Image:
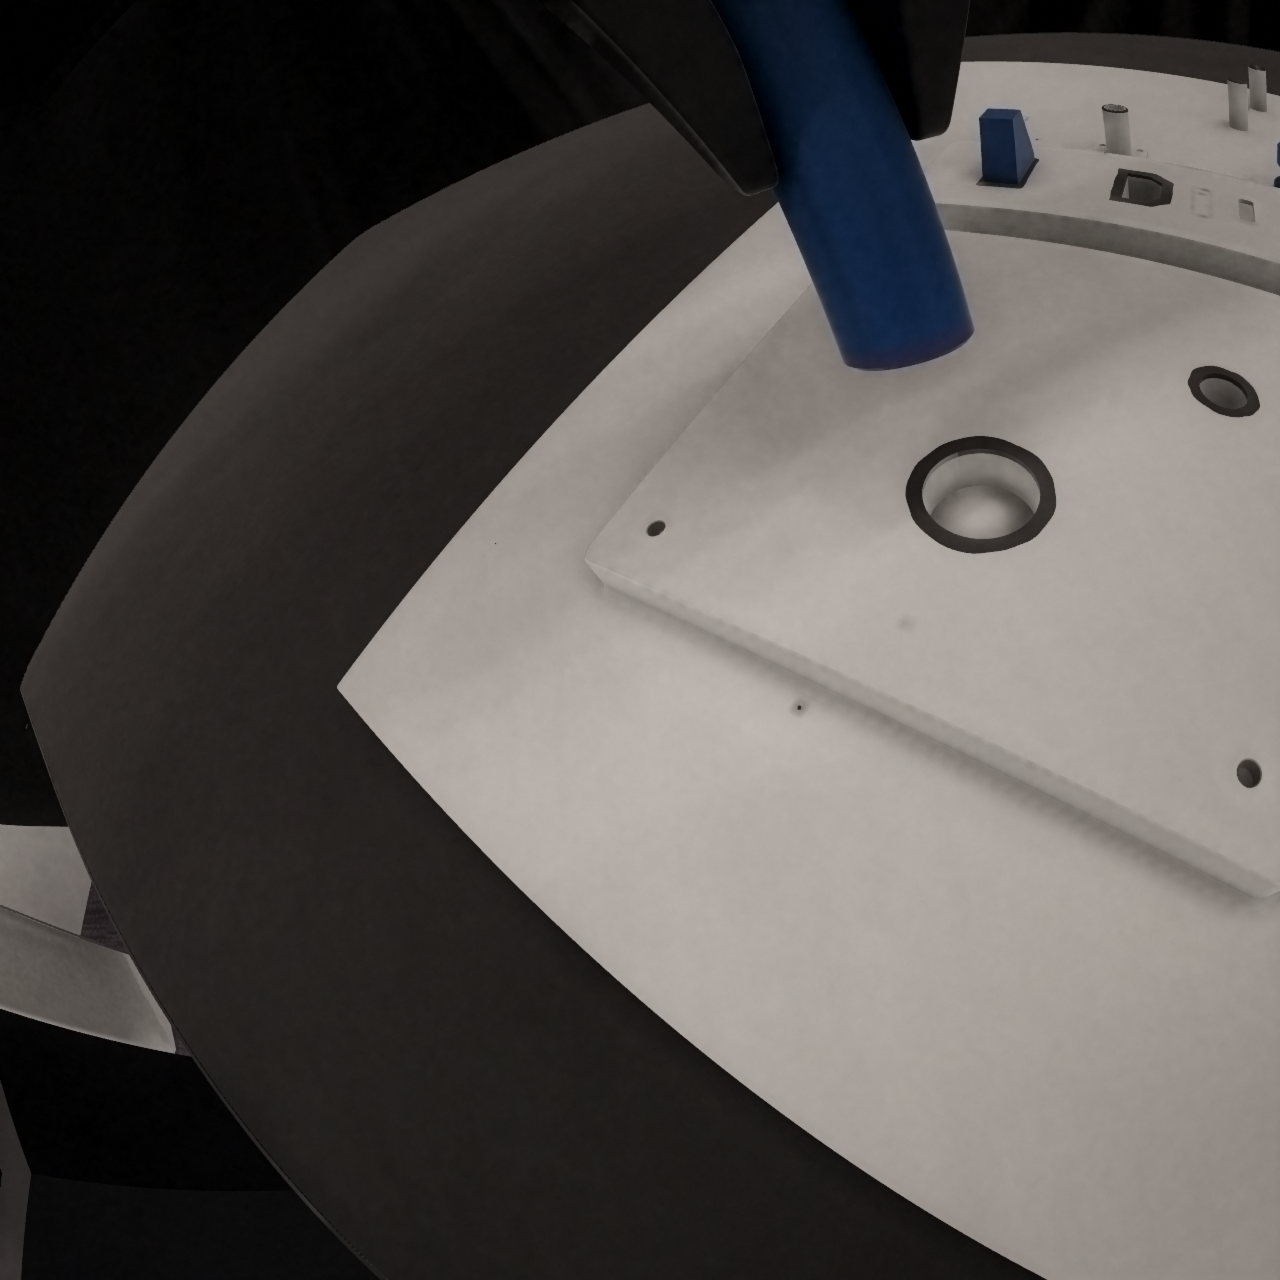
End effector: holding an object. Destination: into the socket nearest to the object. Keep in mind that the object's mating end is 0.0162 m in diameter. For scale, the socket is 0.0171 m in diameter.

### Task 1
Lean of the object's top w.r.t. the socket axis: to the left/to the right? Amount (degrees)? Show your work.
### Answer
Lower end at (909, 346)
30 mm back along its center line: (811, 100)
If it were straight, that would be at (841, 98)
The difference has a component of 35.5 px to the left
At about 9.91 px/mm, that's 35.5 / 9.91 = 3.6 mm
Its top leans asin(3.6 / 30) = 7° that way, so its lower end points to the right
So: 7 degrees left
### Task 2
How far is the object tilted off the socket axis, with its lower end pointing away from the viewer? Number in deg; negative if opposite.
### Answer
-18
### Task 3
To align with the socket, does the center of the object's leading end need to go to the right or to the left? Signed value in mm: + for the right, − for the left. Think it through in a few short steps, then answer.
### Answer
Lower end at (909, 346), socket at (981, 491)
Gap along the axis ≈ 25.1 mm
Pushed straight in, it lands at (934, 492)
Its miss has a component of 46.7 px to the left
Scale that way ≈ 6.88 px/mm
Offset = 46.7 / 6.88 = 6.8 mm
So: 6.8
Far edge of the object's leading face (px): (910, 327)
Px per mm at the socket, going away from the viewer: 5.3
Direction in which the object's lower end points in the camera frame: [0.43, 0.74, 0.51]
